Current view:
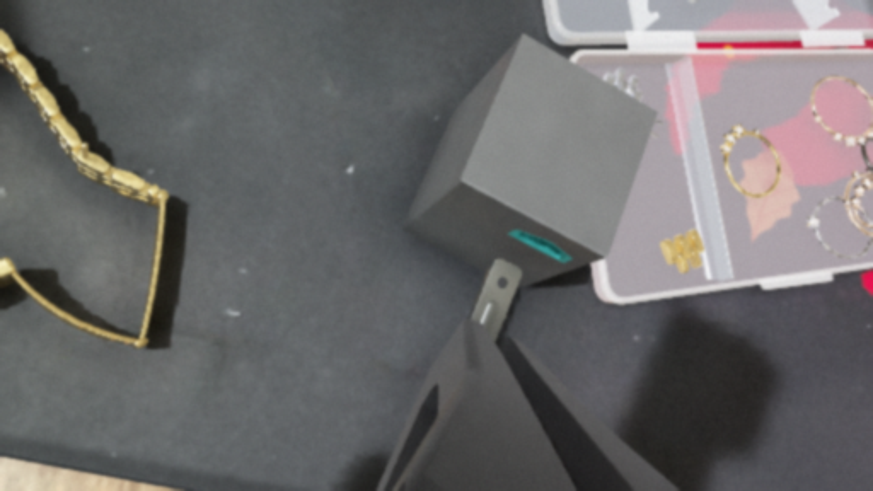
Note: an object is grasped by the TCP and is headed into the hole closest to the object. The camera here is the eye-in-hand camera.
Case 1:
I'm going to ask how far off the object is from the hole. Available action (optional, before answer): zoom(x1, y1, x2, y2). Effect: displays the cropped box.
zoom(440, 170, 620, 350)
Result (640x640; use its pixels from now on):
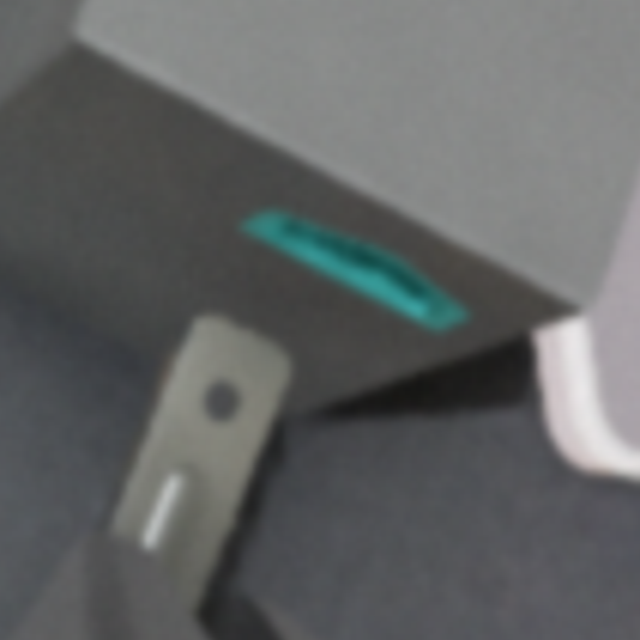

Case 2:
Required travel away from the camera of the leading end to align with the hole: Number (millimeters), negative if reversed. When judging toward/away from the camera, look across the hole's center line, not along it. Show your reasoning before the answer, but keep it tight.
Leading end at (244, 330), hole at (363, 267)
Gap along the axis ≈ 6.0 mm
Pushed straight in, it lands at (281, 234)
Its miss has a component of 1.7 px nearer to the camera
Scale that way ≈ 6.52 px/mm
Offset = 1.7 / 6.52 = 0.3 mm
=> 0.3

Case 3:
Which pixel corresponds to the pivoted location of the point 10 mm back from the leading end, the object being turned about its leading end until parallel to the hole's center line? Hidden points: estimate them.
(180, 496)
